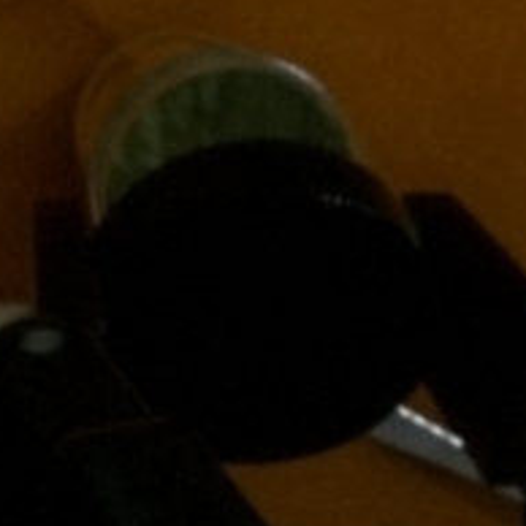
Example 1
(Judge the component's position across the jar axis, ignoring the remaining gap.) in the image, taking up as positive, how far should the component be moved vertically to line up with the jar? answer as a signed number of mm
+8.3 mm

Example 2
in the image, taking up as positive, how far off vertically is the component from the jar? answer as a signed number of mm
-8.3 mm

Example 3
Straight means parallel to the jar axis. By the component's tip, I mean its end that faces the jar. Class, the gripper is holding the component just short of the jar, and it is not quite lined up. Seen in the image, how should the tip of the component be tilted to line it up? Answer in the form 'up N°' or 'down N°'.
down 25°

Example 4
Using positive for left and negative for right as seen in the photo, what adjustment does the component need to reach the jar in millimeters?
-1.2 mm

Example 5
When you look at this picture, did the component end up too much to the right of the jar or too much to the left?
left

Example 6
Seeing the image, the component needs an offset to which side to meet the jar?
The right
